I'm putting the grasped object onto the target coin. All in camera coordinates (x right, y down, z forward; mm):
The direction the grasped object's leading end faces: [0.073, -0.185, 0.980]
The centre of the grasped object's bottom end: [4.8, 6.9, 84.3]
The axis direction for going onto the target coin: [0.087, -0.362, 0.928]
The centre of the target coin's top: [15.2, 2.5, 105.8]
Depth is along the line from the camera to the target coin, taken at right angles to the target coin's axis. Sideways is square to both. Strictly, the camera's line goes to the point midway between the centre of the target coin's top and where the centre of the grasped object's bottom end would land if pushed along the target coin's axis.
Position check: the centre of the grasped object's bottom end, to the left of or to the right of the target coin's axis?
Left
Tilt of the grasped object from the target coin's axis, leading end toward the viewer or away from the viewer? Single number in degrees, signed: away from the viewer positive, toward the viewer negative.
11
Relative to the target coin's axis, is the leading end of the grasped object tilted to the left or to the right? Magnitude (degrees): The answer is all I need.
Left, 1°
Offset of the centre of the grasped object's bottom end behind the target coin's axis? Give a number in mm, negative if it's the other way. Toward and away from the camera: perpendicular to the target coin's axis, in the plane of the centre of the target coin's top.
-4
